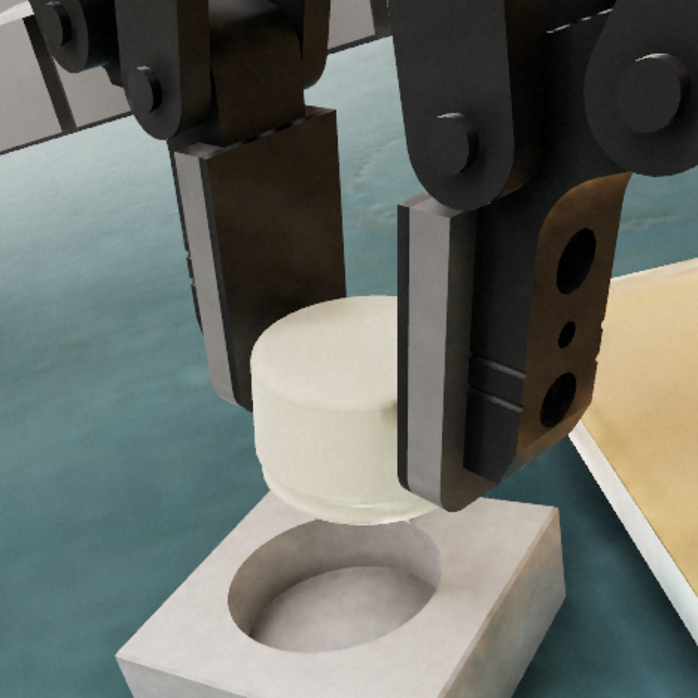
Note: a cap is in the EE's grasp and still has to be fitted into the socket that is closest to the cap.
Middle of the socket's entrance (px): (332, 577)
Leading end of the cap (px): (366, 461)
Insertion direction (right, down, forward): [0.27, 0.79, 0.55]
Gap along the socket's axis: 17.5 mm
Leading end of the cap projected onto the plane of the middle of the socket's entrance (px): (387, 557)
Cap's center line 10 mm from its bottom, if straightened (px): (353, 400)
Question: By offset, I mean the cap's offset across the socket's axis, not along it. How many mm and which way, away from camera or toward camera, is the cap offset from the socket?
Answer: 1.8 mm away from the camera.
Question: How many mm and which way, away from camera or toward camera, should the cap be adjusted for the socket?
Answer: 1.8 mm toward the camera.
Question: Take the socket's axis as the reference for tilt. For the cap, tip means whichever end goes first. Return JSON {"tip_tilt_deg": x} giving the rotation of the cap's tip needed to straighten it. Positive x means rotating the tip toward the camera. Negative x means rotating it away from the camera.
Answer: {"tip_tilt_deg": 4}
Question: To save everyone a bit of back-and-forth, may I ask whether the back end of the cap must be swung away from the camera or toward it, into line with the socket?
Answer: Away
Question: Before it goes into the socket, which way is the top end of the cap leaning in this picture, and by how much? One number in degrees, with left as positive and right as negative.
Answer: -9°
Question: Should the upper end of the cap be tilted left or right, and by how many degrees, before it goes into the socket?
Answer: Left, 9 degrees
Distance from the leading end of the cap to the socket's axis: 9.1 mm
